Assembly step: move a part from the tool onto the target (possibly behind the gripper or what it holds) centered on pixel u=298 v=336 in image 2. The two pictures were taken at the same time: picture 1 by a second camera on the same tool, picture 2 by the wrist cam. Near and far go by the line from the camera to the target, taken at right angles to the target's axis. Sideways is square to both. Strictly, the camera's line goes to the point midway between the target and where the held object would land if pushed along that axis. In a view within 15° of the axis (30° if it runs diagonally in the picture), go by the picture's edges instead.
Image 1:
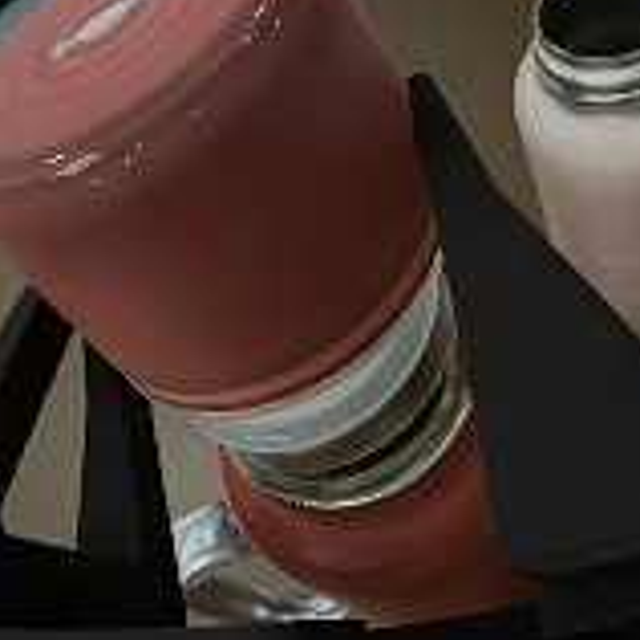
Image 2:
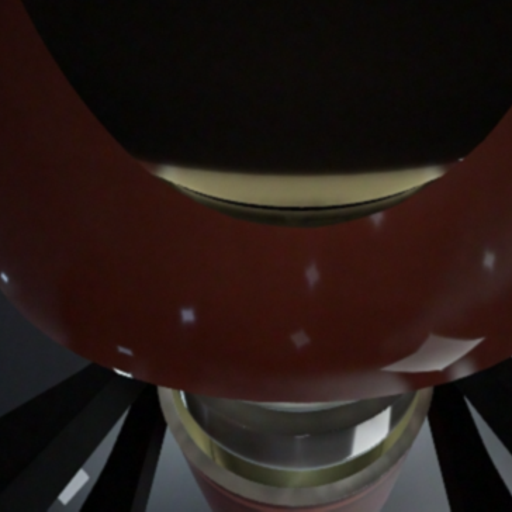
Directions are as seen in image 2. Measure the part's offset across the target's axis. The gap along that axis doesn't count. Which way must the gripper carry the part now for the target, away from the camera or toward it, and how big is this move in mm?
Toward the camera, 6 mm.
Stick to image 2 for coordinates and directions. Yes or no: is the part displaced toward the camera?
No
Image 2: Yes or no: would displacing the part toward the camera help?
Yes
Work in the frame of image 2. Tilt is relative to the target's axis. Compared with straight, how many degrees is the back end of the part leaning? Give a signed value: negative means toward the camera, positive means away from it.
+4°
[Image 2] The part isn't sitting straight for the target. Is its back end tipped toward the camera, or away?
Away
